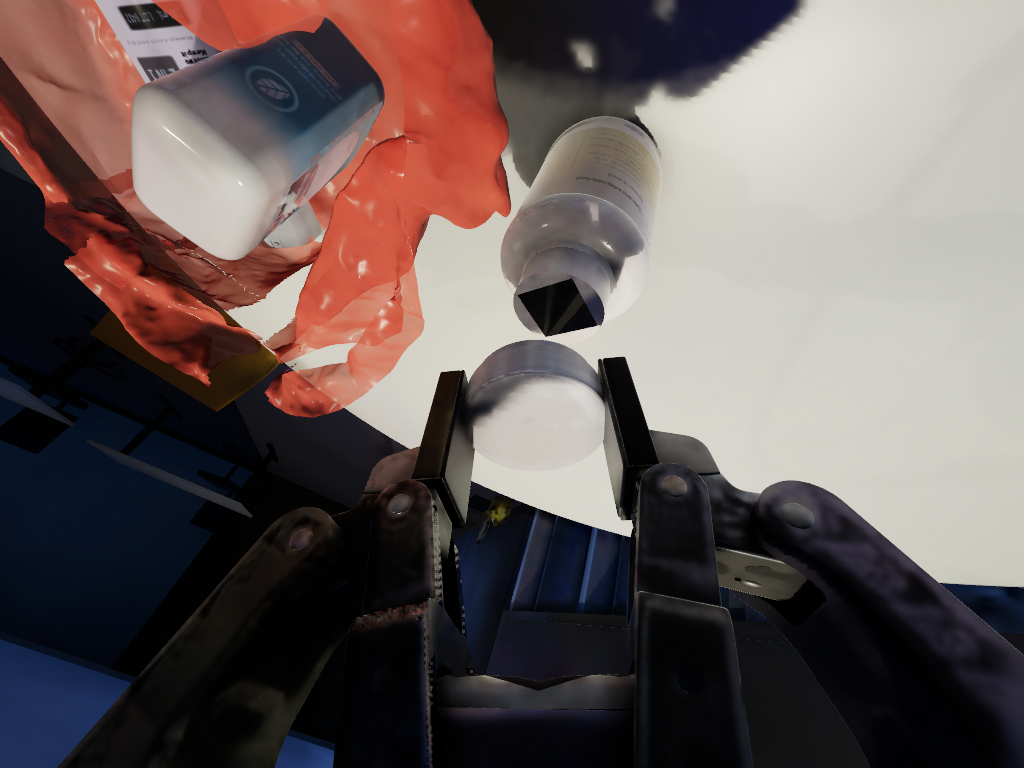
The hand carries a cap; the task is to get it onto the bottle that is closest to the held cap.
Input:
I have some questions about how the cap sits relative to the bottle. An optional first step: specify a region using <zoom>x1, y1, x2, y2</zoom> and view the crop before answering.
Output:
<zoom>420, 230, 690, 500</zoom>
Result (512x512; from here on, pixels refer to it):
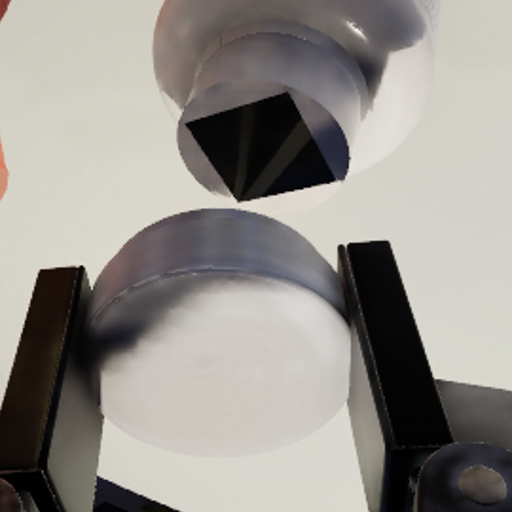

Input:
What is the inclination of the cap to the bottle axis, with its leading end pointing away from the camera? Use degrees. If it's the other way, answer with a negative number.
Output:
15.7

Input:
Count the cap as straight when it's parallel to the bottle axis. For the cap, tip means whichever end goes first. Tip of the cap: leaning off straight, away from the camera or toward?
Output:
Away

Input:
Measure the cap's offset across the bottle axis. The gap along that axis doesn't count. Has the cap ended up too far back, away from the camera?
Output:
Yes

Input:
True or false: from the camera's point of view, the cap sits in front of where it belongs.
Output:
False

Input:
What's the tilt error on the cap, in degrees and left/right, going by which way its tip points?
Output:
12.0° left

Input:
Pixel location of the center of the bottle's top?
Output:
[260, 152]

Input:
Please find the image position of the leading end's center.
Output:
[217, 302]

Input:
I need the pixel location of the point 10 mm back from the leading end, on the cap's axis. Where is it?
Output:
[217, 347]

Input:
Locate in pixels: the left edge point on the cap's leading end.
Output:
[104, 281]

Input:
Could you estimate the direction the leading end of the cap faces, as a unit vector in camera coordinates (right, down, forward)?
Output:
[0.04, -0.66, 0.75]

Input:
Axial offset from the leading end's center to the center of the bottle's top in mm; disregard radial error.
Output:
32.6 mm

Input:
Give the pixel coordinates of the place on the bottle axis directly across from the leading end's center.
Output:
[213, 293]

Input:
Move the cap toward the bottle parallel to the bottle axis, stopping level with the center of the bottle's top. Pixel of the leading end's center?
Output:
[262, 162]

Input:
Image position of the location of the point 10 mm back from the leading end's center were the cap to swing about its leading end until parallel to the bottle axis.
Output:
[200, 354]

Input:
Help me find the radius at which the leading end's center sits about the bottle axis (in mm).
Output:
2.4
